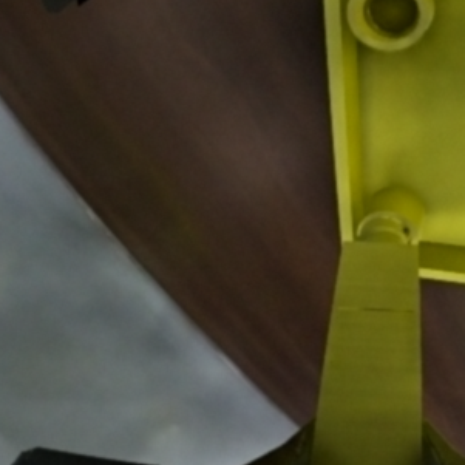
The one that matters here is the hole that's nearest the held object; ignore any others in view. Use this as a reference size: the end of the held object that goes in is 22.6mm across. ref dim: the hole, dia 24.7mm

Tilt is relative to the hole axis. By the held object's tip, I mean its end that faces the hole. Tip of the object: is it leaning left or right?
Left.

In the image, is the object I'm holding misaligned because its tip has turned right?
No

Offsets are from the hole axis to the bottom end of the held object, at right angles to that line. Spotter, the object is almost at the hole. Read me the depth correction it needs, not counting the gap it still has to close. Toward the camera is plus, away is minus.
-15.1 mm

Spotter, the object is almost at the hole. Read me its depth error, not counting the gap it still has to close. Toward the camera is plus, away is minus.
+15.1 mm
